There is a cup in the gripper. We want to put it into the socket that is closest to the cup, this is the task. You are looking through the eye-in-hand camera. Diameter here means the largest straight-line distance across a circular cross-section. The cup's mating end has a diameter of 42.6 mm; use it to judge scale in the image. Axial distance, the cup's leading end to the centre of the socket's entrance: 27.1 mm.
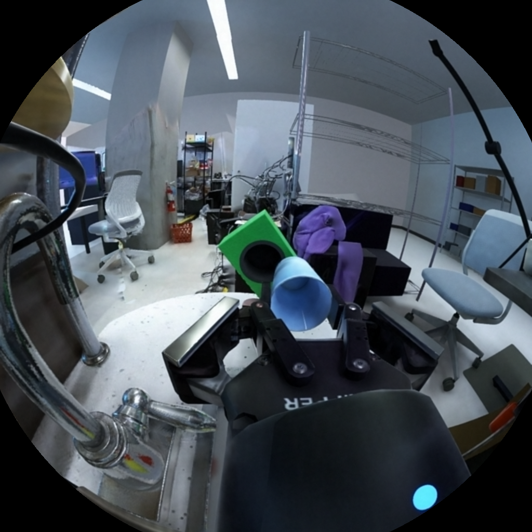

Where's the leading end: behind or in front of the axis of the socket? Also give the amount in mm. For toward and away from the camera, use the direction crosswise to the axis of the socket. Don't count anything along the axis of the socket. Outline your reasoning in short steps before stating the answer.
Leading end at (292, 273), socket at (262, 262)
Gap along the axis ≈ 27.1 mm
Pushed straight in, it lands at (290, 263)
Its miss has a component of 4.0 px away from the viewer
Scale that way ≈ 0.8 px/mm
Offset = 4.0 / 0.8 = 5.0 mm
Answer: behind, 5.0 mm

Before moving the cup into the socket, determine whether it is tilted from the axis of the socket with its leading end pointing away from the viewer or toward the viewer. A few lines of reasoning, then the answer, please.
Leading end at (292, 273)
50 mm back along its center line: (298, 296)
If it were straight, that would be at (299, 299)
The difference has a component of 3.8 px toward the viewer
At about 1.03 px/mm, that's 3.8 / 1.03 = 3.7 mm
Its rear end leans asin(3.7 / 50) = 4° that way, so its leading end points away from the viewer
Answer: away

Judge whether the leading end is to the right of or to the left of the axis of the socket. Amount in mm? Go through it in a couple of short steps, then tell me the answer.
Leading end at (292, 273), socket at (262, 262)
Gap along the axis ≈ 27.1 mm
Pushed straight in, it lands at (290, 263)
Its miss has a component of 27.4 px to the right
Scale that way ≈ 0.87 px/mm
Offset = 27.4 / 0.87 = 31.5 mm
Answer: right, 31.5 mm
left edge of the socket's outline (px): (243, 264)
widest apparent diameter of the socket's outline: 38 px
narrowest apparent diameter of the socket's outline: 35 px
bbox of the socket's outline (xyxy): [243, 244, 281, 279]
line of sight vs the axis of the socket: 22°
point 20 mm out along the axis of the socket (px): (262, 269)
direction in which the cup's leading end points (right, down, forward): [0.03, -0.33, 0.95]
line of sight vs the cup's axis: 22°
